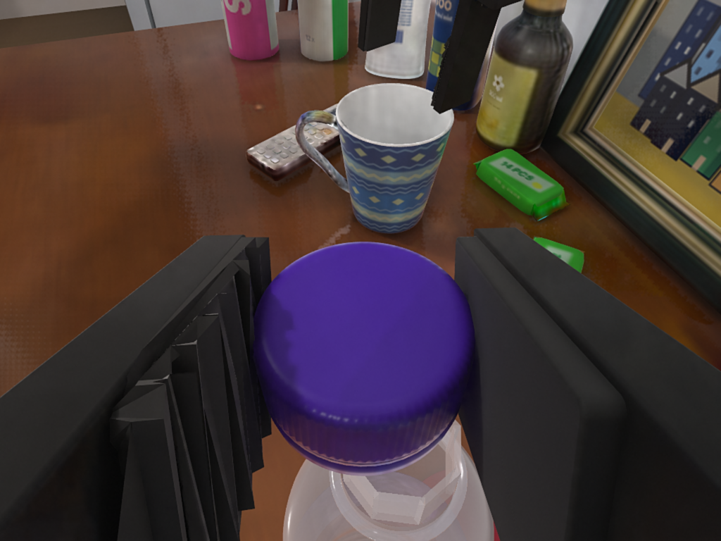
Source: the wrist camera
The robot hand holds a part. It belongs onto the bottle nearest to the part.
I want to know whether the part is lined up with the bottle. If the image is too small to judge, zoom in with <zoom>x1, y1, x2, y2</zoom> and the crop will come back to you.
<zoom>180, 201, 520, 541</zoom>
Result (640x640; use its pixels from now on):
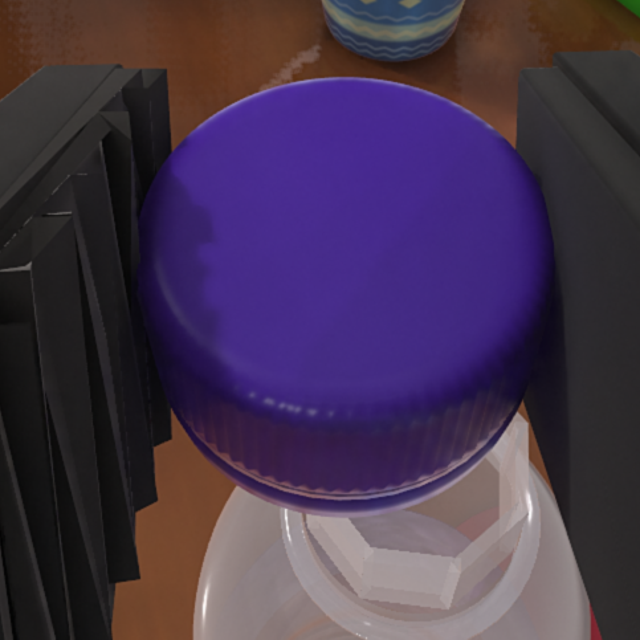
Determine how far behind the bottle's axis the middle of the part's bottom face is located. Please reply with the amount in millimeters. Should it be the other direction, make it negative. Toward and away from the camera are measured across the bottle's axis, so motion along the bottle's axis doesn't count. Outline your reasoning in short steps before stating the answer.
Lower end at (344, 336), bottle at (419, 452)
Gap along the axis ≈ 28.1 mm
Pushed straight on, it lands at (339, 472)
Its miss has a component of 31.0 px toward the viewer
Scale that way ≈ 9.25 px/mm
Offset = 31.0 / 9.25 = 3.4 mm
=> -3.4
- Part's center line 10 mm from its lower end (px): (344, 268)
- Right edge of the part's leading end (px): (526, 358)
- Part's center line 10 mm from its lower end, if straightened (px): (347, 269)
